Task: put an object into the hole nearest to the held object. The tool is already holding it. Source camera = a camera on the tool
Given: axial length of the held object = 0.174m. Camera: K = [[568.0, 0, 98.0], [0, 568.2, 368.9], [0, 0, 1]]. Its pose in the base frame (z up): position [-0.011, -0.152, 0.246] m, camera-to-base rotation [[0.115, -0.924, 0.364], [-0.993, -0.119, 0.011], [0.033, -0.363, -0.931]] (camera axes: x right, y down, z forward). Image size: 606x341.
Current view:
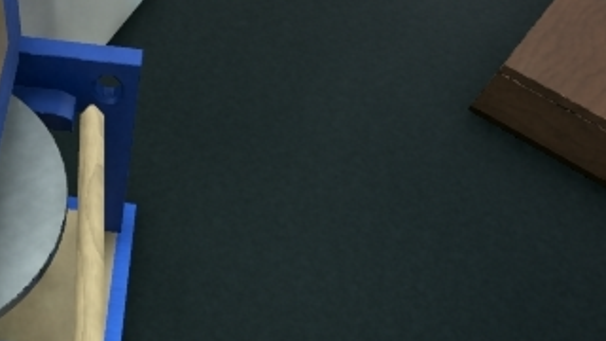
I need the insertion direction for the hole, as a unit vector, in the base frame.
[1.00, 0.00, 0.01]
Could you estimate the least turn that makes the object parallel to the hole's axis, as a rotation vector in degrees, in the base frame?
[0, -10, -6]
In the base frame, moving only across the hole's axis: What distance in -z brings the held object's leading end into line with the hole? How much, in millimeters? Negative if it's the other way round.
2.4
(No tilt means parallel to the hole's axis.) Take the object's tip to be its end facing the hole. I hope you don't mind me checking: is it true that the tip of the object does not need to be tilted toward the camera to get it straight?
No
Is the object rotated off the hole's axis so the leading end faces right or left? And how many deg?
Left, 4.9°
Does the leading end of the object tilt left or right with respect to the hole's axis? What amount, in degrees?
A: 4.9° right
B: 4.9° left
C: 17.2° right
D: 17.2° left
B
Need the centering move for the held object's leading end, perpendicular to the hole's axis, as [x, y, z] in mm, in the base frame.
[0.0, -4.1, -2.4]
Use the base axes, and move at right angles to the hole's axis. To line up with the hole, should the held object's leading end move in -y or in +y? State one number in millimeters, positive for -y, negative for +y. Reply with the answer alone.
4.1
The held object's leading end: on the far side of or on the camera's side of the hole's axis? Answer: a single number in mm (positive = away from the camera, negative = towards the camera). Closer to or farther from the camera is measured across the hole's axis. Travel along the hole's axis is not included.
-2.0
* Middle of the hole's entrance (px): x=107, y=89
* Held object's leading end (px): x=92, y=109
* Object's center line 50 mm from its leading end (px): x=90, y=213
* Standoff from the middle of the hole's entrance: 12.2 mm
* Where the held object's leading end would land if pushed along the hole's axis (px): x=96, y=82
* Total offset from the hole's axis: 4.8 mm
